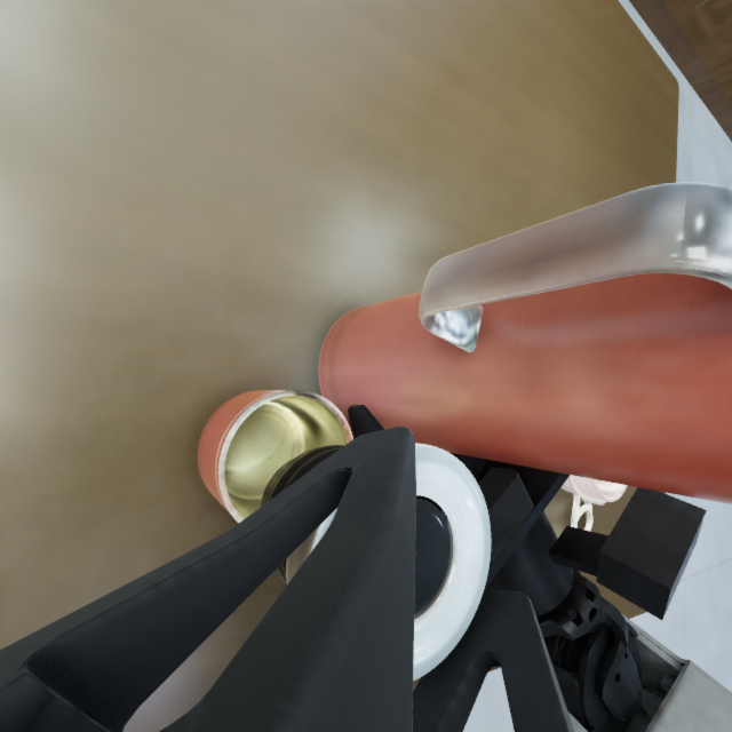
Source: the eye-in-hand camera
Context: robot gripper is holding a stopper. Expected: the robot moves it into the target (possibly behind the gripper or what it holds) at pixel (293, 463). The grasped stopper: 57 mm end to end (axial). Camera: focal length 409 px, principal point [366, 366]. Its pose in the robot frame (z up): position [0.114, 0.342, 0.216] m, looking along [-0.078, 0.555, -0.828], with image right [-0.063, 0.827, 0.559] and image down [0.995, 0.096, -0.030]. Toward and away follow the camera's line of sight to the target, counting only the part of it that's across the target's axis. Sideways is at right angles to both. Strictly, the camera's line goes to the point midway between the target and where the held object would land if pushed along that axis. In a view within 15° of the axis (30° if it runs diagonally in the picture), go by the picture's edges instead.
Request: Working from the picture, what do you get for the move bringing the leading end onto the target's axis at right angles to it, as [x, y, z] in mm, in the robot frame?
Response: [-6.0, 13.1, 0.0]
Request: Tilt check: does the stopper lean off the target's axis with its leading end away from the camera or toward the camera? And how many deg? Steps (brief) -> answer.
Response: If it were straight, the stopper would be seen about 30° from end-on
It's seen about 29° from end-on
Its tail end leans 30 - 29 = 1° toward the camera, so its leading end points away from the camera
So: 1° away
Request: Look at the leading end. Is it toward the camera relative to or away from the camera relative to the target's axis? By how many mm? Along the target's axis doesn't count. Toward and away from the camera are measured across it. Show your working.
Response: Leading end at [305, 502], target at [293, 463]
Gap along the axis ≈ 39.9 mm
Pushed straight in, it lands at [263, 479]
Its miss has a component of 19.7 px toward the camera
Scale that way ≈ 2.13 px/mm
Offset = 19.7 / 2.13 = 9.2 mm
So: 9.2 mm toward
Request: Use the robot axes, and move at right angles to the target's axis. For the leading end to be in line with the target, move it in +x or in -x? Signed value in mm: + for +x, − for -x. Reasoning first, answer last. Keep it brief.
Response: Move down in the image ≈ -11.0 mm, along [0.90, -0.43, 0.00]
Move away from the camera ≈ 9.3 mm, along [0.43, 0.90, 0.00]
x: -11.0 × 0.9 + 9.3 × 0.43 = -5.9 mm
So: -5.9
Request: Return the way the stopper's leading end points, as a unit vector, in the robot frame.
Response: [0.02, 0.01, -1.00]
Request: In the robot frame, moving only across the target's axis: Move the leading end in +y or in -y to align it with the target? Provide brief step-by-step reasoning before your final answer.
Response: Move down in the image ≈ -11.0 mm, along [0.90, -0.43, 0.00]
Move away from the camera ≈ 9.3 mm, along [0.43, 0.90, 0.00]
y: -11.0 × -0.43 + 9.3 × 0.9 = 13.1 mm
So: +y
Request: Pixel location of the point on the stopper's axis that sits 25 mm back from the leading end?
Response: [343, 522]
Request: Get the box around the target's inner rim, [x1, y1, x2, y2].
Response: [224, 395, 351, 532]
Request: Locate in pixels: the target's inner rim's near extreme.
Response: [234, 433]
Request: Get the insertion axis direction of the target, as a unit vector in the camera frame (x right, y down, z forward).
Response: [-0.56, 0.03, 0.83]
